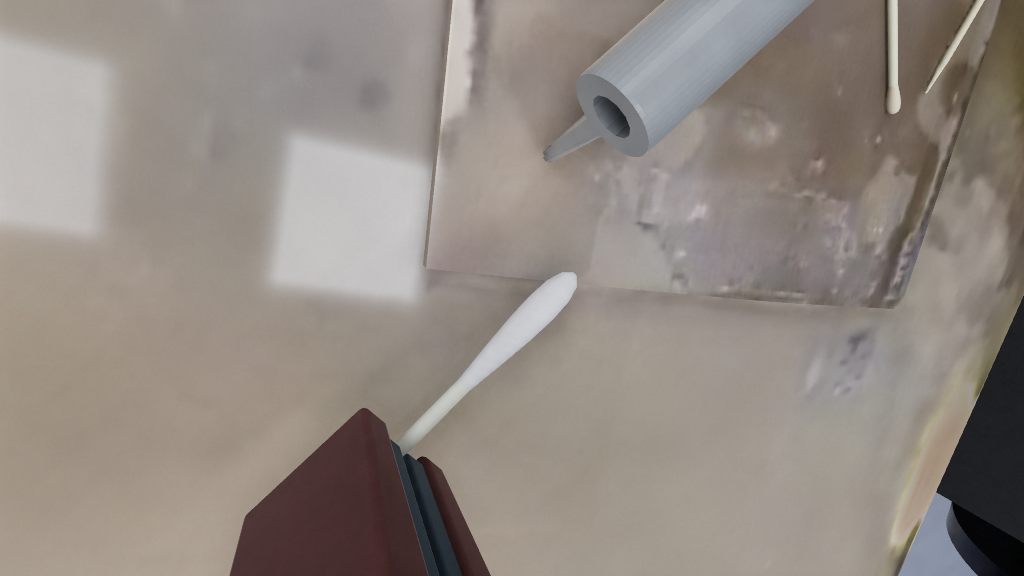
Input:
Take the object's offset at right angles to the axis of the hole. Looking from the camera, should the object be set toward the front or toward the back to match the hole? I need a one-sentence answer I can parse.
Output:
It should be set toward the front.

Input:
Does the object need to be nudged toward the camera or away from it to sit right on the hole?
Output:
Toward it

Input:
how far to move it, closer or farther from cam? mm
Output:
closer, 13.7 mm

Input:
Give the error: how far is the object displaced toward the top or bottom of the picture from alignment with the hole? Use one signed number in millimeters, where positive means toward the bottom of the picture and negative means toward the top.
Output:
+12.2 mm

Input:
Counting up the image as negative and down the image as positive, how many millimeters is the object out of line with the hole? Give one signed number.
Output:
+12.2 mm

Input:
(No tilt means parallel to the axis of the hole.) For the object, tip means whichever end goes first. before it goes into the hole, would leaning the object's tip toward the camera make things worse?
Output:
no

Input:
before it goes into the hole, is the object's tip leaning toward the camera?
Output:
no

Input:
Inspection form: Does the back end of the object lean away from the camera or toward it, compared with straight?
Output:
The back end leans 4° toward the camera.
